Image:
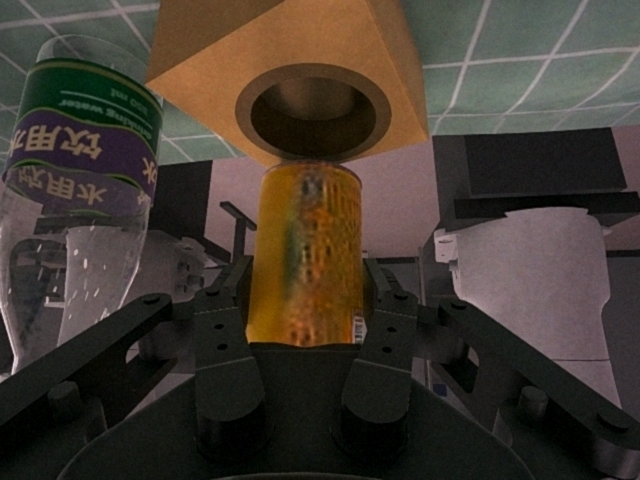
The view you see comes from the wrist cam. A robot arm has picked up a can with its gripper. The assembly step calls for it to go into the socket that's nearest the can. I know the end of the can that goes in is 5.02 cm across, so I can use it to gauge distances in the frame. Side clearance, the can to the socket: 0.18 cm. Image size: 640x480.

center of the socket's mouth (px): (313, 124)
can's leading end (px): (311, 185)
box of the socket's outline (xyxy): [250, 77, 376, 156]
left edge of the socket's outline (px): (251, 122)
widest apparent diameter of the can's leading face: 101 px
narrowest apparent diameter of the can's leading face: 46 px
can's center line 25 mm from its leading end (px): (309, 232)
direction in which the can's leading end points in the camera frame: [0.03, -0.96, 0.29]
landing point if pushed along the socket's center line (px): (312, 156)
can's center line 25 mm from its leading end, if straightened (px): (310, 232)
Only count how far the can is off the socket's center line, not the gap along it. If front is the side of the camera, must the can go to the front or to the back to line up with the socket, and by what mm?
To the front, 27.1 mm.
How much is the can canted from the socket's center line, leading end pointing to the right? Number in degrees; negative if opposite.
1
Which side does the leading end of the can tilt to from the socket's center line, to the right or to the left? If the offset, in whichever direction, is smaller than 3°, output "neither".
neither
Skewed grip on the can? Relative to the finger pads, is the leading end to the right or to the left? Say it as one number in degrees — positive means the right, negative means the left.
1
